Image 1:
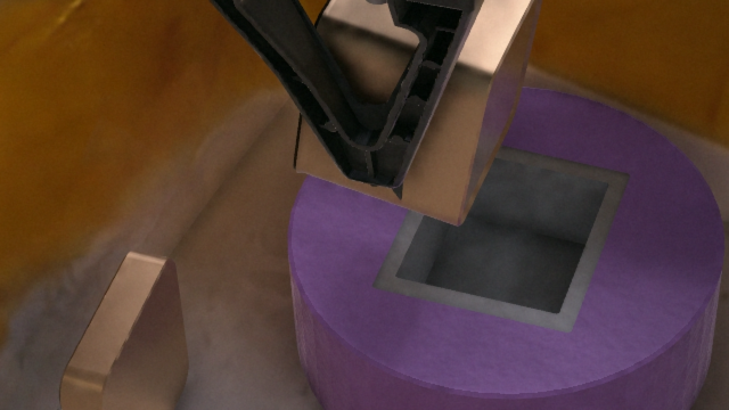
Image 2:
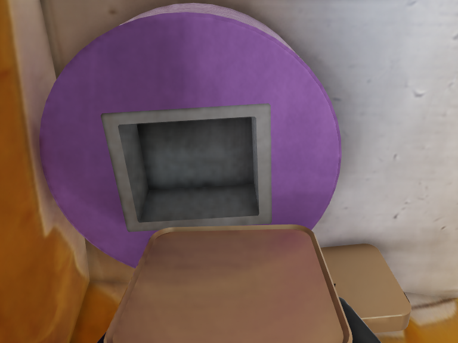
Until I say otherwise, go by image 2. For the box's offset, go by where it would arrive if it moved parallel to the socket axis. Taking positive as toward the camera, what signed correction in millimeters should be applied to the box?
+19 mm
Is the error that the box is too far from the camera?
Yes
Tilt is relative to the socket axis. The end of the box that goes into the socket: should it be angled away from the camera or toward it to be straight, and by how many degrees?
Toward the camera, 8°
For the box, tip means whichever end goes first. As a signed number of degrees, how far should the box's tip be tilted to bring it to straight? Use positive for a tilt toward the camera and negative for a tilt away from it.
+8°
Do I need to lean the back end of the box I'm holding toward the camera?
No.
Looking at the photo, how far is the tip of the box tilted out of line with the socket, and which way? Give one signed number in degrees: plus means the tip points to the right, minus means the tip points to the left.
4°
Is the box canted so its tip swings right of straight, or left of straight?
Right
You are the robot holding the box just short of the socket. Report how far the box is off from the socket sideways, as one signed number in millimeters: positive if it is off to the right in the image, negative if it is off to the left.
+15 mm
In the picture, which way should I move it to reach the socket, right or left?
left
